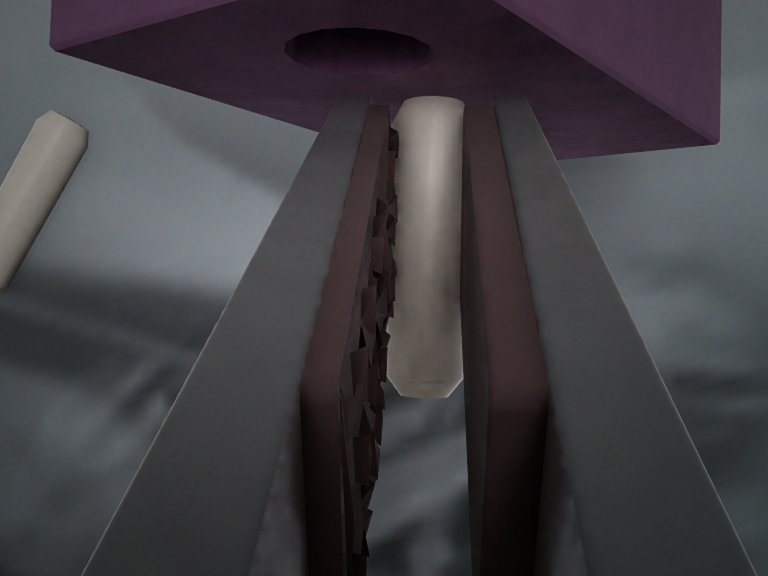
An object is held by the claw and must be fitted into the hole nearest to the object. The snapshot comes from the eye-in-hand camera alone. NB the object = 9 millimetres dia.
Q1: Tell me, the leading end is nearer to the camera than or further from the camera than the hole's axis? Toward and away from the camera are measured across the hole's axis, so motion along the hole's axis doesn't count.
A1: Further
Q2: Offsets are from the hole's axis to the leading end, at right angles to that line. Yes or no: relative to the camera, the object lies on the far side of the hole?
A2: Yes
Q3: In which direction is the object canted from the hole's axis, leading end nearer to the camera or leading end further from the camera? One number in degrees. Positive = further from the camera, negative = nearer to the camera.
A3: -1.2
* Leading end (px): (433, 99)
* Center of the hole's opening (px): (359, 53)
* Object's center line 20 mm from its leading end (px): (427, 279)
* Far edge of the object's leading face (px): (432, 107)
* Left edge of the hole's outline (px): (283, 51)
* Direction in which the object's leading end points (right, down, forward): [0.03, -1.00, 0.03]
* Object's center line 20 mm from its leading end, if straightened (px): (428, 279)
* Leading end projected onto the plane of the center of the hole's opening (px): (434, 86)
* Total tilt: 1.2°
